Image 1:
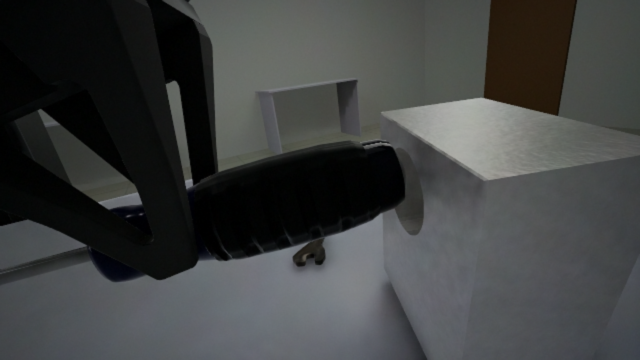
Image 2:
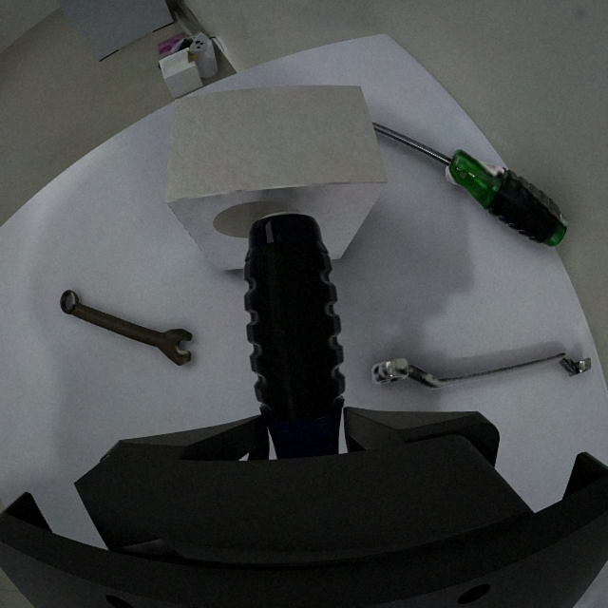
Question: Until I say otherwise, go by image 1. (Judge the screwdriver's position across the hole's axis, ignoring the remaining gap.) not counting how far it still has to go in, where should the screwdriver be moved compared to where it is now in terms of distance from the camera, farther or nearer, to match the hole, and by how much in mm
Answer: farther, 16.7 mm
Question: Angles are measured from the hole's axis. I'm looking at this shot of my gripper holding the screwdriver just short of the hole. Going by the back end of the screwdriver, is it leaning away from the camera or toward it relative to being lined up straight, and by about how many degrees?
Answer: Away from the camera, 3.6°
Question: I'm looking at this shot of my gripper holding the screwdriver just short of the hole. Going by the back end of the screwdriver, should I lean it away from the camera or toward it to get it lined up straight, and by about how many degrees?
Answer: Toward the camera, 3.6°
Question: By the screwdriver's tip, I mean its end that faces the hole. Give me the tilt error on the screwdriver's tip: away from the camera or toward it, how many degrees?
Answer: Toward the camera, 3.6°
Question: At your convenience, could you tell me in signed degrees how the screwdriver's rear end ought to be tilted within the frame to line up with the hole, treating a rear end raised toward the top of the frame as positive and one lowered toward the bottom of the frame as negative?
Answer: +6.0°
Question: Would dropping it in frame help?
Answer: Yes
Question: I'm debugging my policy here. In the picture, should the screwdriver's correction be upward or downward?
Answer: Downward
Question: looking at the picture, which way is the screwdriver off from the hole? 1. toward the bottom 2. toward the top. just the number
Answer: 2
